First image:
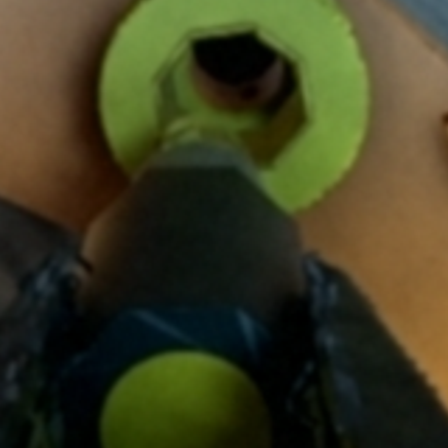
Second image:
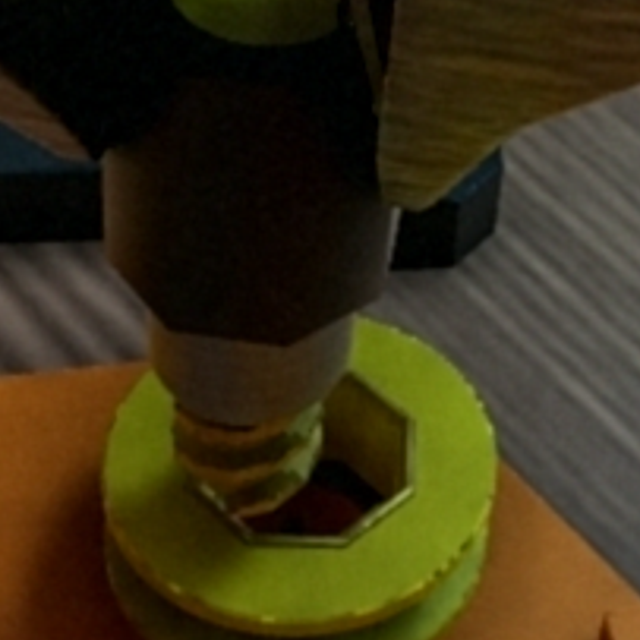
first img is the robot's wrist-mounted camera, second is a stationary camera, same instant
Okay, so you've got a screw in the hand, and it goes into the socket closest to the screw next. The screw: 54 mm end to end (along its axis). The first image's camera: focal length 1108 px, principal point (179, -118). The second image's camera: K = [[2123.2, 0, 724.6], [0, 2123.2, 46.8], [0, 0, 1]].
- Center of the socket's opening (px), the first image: (232, 101)
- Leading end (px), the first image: (201, 153)
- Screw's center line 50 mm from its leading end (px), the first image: (188, 403)
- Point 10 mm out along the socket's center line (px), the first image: (232, 130)
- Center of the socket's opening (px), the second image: (303, 451)
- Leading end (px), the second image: (245, 464)
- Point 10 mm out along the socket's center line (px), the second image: (306, 377)
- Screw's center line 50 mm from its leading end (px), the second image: (265, 20)
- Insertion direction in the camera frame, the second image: [-0.16, 0.75, 0.64]
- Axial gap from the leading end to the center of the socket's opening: 4 mm
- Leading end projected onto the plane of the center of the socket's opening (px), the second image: (245, 493)
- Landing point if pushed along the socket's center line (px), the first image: (202, 141)

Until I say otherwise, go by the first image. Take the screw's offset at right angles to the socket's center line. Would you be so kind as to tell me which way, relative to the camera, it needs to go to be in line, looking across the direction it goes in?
Toward the camera

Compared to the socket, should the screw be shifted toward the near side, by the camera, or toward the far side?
Toward the near side, 6 mm.

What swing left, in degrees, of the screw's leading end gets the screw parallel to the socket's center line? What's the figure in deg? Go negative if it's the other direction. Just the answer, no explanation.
-1

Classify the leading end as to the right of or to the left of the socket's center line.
Left

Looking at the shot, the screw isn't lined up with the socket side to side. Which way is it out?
Left
